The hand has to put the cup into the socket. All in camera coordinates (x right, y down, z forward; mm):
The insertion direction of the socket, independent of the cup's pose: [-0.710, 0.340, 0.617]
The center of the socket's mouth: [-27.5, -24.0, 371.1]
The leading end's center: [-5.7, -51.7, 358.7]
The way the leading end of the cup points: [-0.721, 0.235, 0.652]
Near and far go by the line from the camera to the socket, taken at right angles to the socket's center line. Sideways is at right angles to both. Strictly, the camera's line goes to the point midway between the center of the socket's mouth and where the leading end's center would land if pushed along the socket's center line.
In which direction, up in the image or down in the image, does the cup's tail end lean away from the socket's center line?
down
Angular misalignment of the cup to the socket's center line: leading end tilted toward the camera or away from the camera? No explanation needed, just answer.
away
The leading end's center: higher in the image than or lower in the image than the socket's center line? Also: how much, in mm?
higher, 14.1 mm
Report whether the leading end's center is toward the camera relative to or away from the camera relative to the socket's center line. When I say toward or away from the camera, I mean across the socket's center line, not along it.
away
